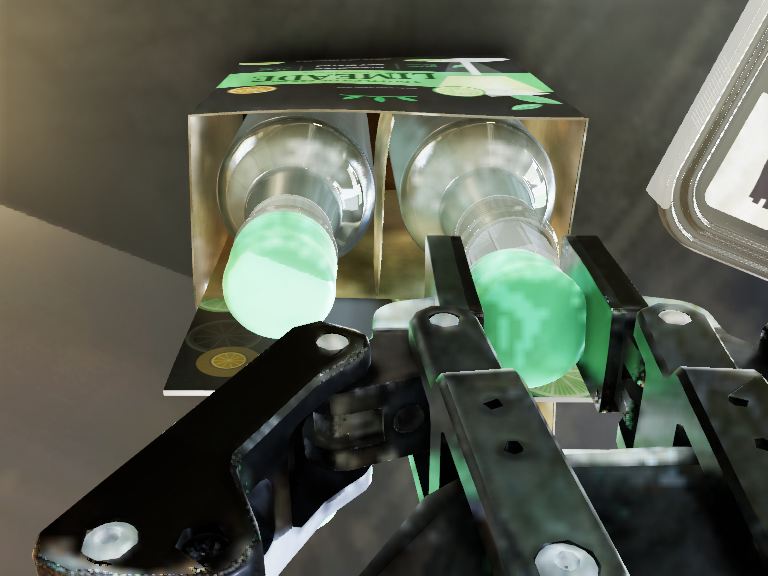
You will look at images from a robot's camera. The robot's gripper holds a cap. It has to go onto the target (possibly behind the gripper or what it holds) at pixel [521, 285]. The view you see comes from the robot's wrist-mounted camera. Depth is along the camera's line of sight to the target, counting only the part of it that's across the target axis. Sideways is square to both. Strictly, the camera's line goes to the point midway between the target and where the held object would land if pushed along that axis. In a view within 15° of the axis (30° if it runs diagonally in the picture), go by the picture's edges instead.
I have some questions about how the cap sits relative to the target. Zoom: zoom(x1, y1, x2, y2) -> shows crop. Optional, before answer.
zoom(400, 140, 640, 380)
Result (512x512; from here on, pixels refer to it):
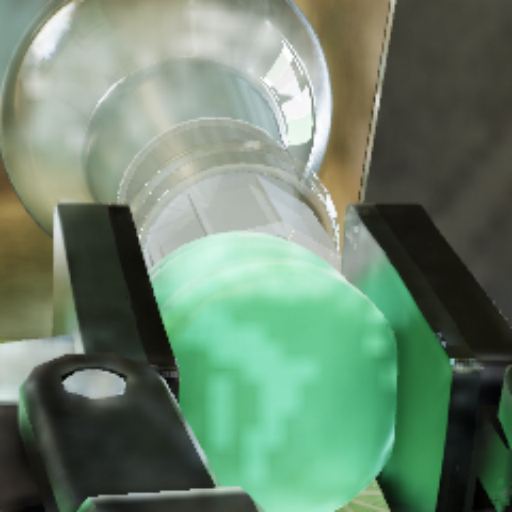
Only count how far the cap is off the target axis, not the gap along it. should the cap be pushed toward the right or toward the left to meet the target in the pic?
toward the right
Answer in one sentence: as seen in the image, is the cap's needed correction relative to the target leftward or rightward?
Its needed correction is rightward.
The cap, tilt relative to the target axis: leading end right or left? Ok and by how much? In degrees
left, 5 degrees
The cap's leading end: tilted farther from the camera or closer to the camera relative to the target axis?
farther
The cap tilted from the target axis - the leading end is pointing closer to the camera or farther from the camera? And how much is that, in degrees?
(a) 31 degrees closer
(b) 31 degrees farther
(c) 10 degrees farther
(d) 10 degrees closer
c
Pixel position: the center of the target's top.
x=259, y=309
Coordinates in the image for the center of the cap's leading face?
x=235, y=352
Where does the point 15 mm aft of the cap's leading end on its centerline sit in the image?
x=266, y=392
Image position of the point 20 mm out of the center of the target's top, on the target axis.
x=302, y=395
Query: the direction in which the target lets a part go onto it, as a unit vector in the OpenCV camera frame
[-0.04, -0.42, 0.91]
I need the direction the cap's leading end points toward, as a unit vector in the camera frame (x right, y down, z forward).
[-0.04, -0.23, 0.97]
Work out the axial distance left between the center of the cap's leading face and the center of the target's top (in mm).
9.9 mm
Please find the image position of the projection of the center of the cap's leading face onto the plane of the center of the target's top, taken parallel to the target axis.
x=217, y=311
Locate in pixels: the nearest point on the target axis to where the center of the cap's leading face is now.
x=279, y=349
